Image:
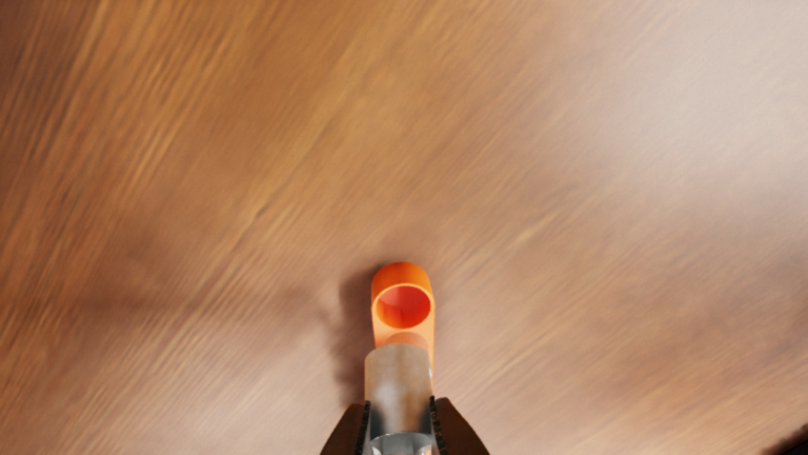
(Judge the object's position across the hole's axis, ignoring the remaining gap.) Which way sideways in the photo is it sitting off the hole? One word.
left
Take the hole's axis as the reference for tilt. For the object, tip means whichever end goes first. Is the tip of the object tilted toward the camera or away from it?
toward
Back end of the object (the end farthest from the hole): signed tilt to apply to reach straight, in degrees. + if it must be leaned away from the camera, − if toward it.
-13.8°
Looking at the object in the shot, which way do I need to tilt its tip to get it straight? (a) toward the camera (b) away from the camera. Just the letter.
b
